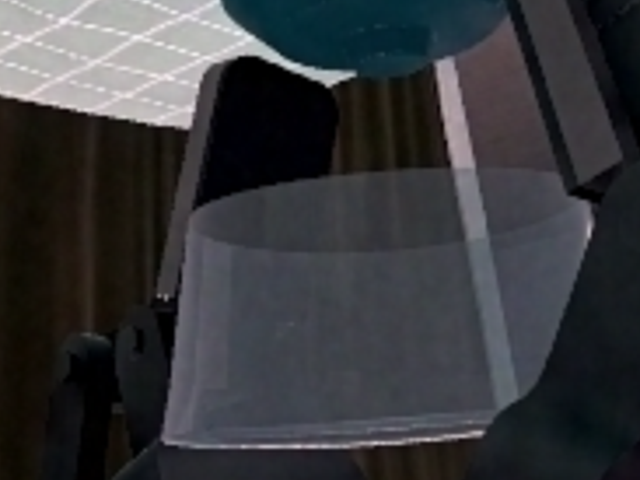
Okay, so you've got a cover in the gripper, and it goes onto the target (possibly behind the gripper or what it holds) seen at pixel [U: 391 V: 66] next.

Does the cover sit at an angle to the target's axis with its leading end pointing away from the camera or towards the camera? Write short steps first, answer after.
If it were straight, the cover would be seen about 80° from end-on
It's seen about 78° from end-on
Its back end leans 80 - 78 = 2° towards the camera, so its leading end points away from the camera
Answer: Away

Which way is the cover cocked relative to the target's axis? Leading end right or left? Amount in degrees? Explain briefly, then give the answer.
Leading end at [387, 218]
20 mm back along its center line: [399, 381]
If it were straight, that would be at [405, 381]
The difference has a component of 5.9 px left
At about 8.7 px/mm, that's 5.9 / 8.7 = 0.7 mm
Its back end leans asin(0.7 / 20) = 2° that way, so its leading end points right
Answer: Right, 2 degrees

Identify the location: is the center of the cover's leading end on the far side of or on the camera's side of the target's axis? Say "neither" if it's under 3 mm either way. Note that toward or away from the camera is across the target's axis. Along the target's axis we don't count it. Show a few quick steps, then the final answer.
Leading end at [387, 218], target at [391, 66]
Gap along the axis ≈ 19.6 mm
Pushed straight on, it lands at [371, 68]
Its miss has a component of 0.7 px towards the camera
Scale that way ≈ 2.52 px/mm
Offset = 0.7 / 2.52 = 0.3 mm
Answer: neither

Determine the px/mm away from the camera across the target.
2.5
